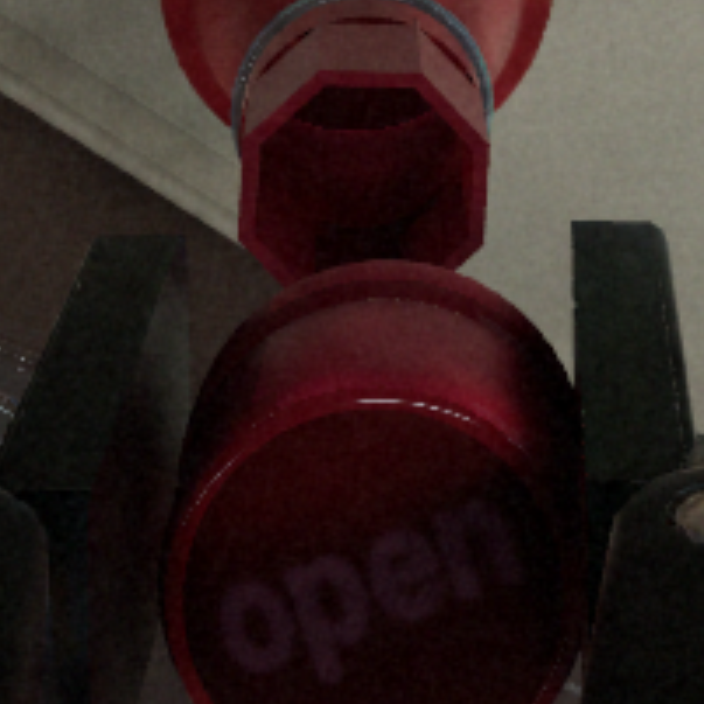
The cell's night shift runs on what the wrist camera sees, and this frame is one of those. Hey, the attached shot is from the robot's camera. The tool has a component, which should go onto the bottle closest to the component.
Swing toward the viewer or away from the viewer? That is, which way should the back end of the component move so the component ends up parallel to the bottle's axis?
away
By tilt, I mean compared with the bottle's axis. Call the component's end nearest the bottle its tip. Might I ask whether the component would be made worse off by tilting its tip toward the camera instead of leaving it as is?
No
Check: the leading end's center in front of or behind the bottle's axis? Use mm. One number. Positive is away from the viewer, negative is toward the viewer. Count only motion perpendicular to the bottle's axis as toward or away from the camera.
3.7
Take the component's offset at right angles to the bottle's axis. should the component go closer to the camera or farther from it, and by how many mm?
closer to the camera, 3.7 mm
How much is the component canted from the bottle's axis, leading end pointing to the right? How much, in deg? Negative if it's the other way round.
4.1
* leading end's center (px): [386, 461]
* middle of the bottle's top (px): [363, 192]
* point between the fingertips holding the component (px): [393, 373]
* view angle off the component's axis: 26.7 degrees
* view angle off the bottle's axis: 23.9 degrees
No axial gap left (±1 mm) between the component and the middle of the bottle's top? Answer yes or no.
no
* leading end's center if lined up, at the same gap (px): [369, 412]
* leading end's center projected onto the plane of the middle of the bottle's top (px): [377, 231]
